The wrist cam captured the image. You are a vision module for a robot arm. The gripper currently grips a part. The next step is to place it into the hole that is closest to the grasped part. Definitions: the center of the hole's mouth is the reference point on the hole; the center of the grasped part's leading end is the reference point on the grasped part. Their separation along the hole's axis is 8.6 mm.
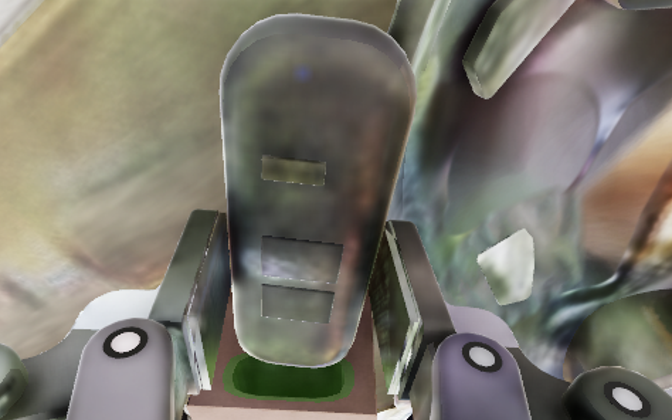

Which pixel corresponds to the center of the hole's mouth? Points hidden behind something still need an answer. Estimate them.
(288, 376)
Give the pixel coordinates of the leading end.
(292, 355)
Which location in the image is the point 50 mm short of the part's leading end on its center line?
(303, 231)
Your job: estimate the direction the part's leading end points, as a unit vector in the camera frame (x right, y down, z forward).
[-0.08, 0.72, 0.69]
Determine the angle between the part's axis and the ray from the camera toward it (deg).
35 degrees
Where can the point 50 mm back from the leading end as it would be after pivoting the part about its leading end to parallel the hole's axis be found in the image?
(278, 228)
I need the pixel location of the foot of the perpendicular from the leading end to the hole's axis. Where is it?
(286, 361)
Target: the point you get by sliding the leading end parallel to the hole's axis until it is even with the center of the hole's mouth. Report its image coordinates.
(294, 371)
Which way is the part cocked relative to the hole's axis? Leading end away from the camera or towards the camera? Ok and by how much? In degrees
Away, 2 degrees
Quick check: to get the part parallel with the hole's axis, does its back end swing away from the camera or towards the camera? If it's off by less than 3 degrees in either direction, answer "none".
none
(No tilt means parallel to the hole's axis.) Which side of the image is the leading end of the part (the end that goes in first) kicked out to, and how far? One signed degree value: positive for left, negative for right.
7°
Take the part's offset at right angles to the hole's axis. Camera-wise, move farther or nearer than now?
Nearer
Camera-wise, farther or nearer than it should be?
Farther
